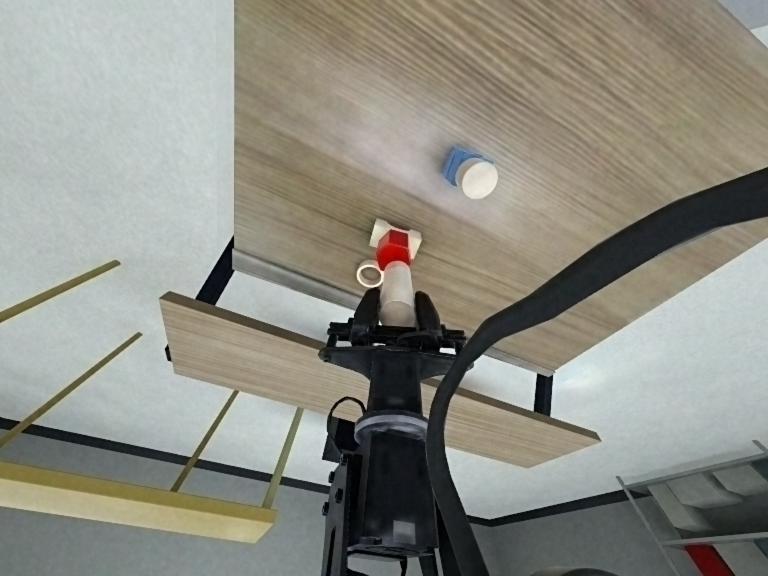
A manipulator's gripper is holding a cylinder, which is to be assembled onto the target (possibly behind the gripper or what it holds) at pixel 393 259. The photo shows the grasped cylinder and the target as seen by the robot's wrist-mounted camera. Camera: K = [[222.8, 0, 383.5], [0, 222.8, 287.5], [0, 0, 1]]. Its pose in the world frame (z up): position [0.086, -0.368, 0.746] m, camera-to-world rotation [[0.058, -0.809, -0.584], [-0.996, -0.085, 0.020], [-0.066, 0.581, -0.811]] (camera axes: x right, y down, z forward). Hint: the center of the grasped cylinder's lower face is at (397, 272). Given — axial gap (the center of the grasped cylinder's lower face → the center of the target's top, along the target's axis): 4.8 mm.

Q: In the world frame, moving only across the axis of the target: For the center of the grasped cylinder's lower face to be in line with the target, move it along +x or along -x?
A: +x

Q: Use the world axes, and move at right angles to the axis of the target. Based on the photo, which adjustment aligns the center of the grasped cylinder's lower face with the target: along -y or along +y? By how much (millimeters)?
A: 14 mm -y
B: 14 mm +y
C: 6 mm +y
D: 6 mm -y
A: C

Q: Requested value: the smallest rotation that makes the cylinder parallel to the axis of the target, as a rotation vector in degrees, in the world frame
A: [1, -9, 0]

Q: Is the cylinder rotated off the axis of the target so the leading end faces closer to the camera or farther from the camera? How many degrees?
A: farther, 9 deg

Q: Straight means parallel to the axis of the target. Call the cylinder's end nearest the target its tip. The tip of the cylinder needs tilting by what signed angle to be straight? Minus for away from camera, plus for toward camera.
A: +9°

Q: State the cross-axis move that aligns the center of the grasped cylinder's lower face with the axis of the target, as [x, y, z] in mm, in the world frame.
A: [13.5, 5.6, 0.0]

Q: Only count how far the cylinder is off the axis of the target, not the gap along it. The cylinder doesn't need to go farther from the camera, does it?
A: No, it doesn't.

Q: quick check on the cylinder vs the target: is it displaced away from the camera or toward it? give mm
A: away from the camera, 14 mm

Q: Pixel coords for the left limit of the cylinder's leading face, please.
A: (384, 271)

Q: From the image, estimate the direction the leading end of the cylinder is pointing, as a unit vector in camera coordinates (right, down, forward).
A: [0.07, -0.45, 0.89]

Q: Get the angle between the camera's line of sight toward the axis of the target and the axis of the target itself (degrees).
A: 28 deg

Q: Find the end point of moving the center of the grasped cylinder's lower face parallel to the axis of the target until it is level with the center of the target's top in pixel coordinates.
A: (397, 270)

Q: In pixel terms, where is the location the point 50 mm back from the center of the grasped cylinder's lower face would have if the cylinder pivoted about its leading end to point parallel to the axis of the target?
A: (396, 299)

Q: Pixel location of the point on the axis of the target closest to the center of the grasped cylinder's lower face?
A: (393, 261)
